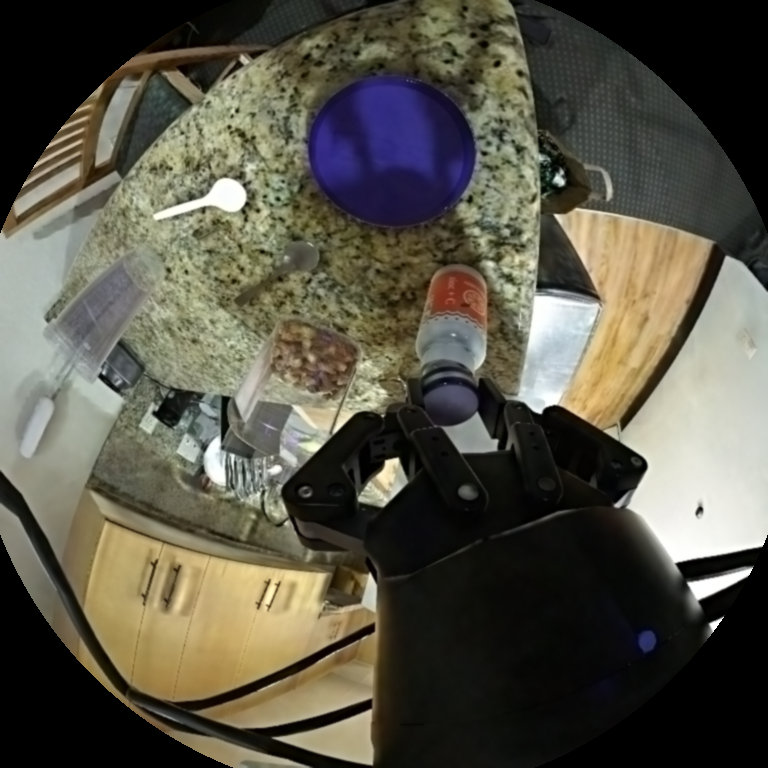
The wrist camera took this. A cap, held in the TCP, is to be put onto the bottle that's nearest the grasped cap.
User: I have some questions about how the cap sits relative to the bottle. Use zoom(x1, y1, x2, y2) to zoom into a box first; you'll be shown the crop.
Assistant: zoom(400, 340, 500, 440)
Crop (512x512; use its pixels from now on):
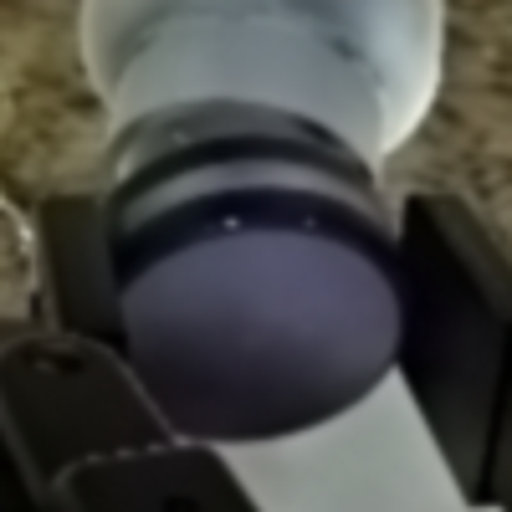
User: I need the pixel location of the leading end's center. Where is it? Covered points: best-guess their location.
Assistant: (236, 257)
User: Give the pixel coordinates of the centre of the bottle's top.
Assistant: (238, 192)
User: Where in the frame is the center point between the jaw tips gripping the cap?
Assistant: (244, 261)
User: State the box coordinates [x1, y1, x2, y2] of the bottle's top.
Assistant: [99, 100, 378, 272]
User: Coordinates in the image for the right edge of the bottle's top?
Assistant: (377, 215)
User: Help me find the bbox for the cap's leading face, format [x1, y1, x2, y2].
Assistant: [78, 132, 392, 365]
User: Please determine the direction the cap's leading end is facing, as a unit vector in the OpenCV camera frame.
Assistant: [0.04, -0.67, 0.74]
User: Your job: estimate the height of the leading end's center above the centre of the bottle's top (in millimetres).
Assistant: 8
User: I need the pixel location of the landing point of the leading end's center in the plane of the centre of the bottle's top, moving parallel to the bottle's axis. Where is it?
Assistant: (245, 203)
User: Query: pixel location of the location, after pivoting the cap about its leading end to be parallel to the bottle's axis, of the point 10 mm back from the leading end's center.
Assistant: (225, 324)
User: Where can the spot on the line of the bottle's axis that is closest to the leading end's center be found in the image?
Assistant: (229, 246)
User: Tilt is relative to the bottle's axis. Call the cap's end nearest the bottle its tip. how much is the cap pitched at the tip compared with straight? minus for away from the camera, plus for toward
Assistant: -13.1°
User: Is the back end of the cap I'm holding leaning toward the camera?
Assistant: Yes.
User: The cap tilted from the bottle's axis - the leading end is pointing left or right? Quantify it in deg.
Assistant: 13.2 degrees left
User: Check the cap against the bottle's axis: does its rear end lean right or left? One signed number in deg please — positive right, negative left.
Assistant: 13.2
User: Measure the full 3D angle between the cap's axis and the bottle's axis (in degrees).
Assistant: 18.5
